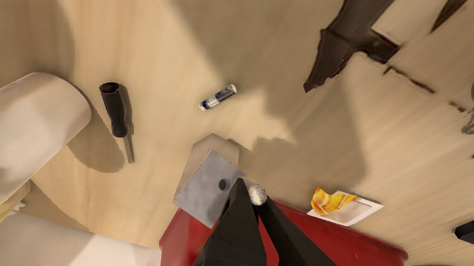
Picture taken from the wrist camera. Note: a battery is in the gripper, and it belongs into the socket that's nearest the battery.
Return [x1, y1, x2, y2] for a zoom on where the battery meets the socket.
[180, 140, 280, 240]
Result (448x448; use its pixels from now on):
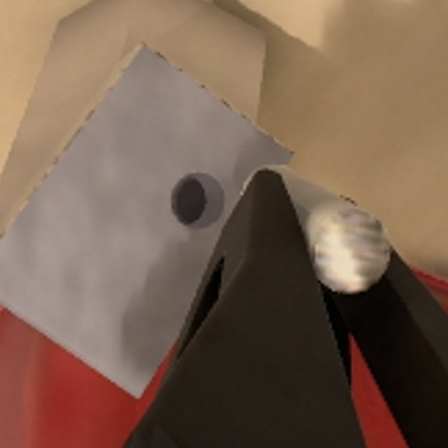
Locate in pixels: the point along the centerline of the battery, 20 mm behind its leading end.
(301, 215)
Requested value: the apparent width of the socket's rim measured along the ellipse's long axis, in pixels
57
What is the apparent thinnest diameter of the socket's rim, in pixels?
53
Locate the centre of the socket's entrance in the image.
(198, 200)
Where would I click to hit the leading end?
(270, 194)
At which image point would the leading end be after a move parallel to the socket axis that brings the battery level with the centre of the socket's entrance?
(210, 193)
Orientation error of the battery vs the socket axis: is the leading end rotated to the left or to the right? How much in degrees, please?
4 degrees right
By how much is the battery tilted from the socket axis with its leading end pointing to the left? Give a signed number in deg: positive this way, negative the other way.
-4
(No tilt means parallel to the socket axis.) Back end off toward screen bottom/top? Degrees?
Toward screen bottom, 9°
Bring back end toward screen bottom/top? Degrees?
Toward screen top, 9°
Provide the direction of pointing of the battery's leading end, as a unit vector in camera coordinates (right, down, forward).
[-0.21, 0.07, 0.98]
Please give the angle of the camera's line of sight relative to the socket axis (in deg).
13
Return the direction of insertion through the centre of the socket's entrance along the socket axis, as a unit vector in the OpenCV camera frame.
[-0.28, 0.22, 0.93]
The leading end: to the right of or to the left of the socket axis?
Right
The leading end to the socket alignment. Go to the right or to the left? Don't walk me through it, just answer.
Left
